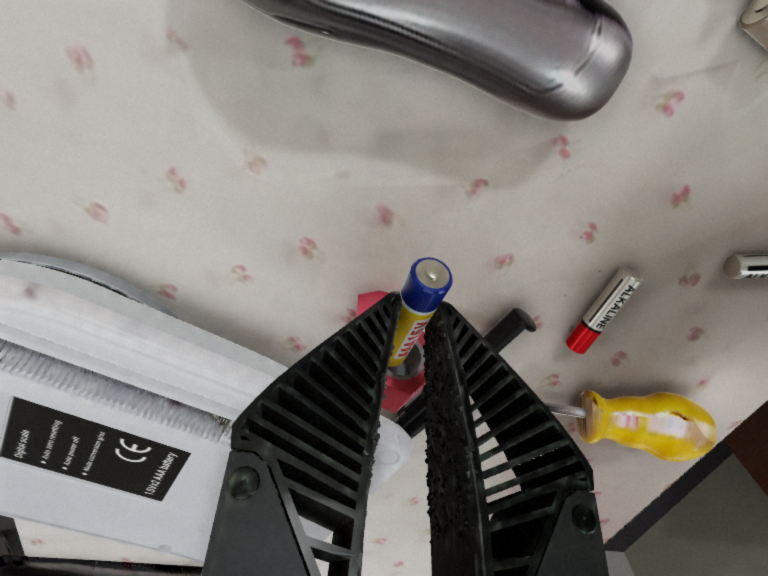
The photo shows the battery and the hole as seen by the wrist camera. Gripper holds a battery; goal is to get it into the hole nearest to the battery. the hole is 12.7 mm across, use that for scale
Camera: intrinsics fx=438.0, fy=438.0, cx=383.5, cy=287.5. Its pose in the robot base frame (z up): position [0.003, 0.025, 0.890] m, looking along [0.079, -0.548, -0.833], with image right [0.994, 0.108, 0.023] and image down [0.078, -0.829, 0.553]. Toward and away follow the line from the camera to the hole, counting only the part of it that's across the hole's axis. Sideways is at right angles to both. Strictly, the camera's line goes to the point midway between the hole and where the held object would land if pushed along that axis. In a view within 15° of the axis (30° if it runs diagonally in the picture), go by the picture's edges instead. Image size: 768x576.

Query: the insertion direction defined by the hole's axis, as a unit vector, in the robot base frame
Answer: [-0.09, -0.89, -0.44]

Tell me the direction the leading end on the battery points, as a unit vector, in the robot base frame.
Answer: [-0.11, -0.91, -0.39]

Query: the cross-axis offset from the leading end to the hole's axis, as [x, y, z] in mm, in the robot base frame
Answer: [4.4, -0.3, -0.3]

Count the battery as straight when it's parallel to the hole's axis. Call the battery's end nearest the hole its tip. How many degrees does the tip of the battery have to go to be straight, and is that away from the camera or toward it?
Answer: 3°, away from the camera

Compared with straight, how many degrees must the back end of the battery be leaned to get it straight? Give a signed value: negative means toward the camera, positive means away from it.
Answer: -3°

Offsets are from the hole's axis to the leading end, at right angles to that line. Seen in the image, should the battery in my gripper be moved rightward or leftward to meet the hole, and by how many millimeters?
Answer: Rightward, 3.8 mm

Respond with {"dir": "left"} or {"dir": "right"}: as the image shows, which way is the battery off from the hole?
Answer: {"dir": "left"}

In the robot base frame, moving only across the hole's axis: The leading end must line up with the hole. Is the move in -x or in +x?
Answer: +x

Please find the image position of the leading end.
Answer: (389, 352)

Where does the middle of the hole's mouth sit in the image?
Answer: (401, 355)

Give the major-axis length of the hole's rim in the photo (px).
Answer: 41 px

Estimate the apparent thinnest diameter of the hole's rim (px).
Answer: 37 px

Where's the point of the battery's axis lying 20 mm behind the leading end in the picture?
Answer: (406, 321)

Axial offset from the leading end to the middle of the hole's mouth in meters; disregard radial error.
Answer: 0.0024 m

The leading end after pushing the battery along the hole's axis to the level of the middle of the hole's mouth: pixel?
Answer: (387, 354)

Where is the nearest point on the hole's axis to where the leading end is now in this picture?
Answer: (403, 353)
